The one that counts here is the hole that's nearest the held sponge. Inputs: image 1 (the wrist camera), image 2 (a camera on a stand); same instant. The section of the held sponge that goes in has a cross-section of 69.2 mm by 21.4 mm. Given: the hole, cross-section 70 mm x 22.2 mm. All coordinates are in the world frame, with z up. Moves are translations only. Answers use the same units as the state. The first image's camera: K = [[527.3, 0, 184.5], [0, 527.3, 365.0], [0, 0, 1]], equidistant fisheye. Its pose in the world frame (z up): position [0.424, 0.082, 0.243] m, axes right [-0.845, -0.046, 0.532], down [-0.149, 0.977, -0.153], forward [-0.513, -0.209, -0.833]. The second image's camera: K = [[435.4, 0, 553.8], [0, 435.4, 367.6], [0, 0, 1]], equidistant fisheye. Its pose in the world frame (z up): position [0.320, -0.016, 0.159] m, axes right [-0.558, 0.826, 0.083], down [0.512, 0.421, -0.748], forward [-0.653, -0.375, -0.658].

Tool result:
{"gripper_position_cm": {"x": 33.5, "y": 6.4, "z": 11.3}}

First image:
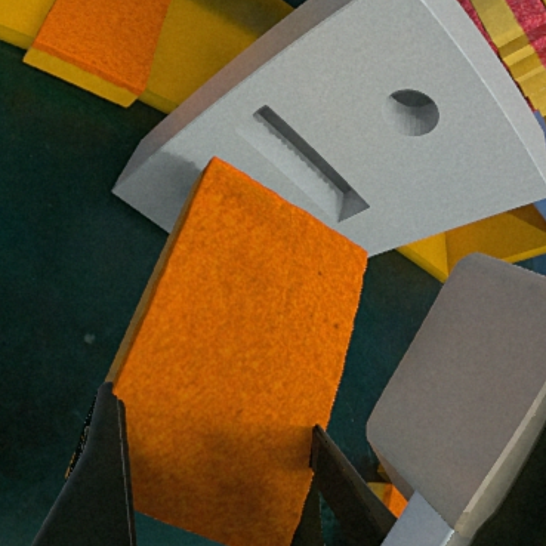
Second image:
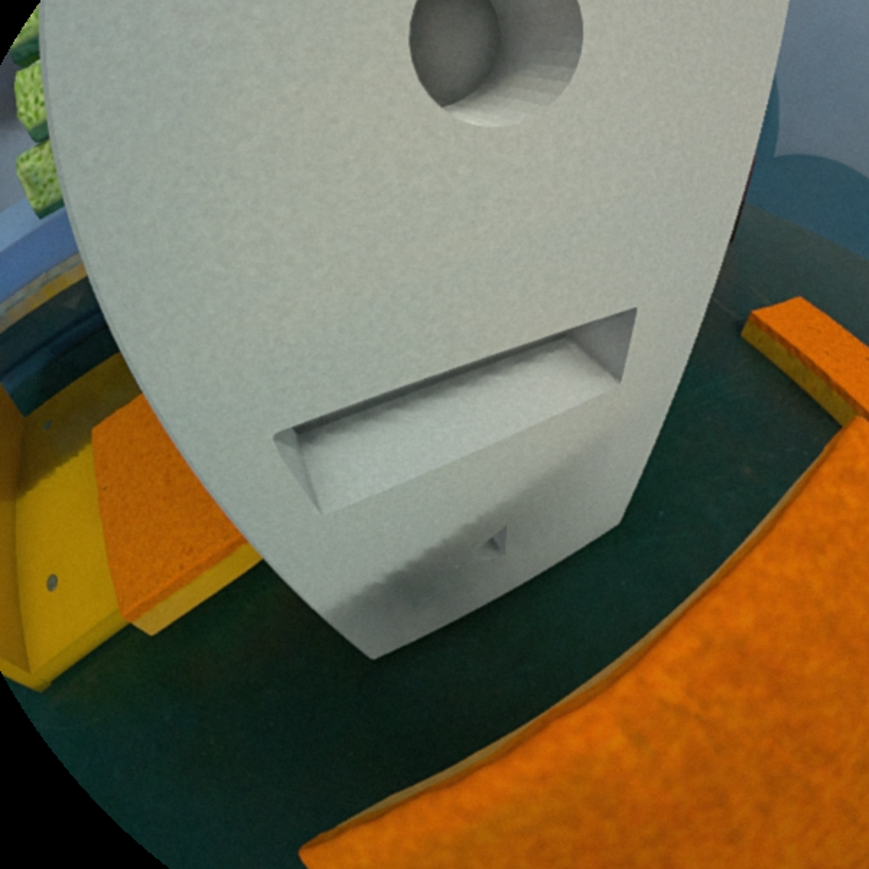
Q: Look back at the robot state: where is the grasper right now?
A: {"x": 33.5, "y": 6.4, "z": 11.3}
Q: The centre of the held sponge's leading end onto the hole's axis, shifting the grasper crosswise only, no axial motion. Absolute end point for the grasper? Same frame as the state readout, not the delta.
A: {"x": 32.5, "y": 6.8, "z": 10.0}
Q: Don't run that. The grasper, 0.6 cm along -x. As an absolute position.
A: {"x": 32.9, "y": 6.4, "z": 11.3}
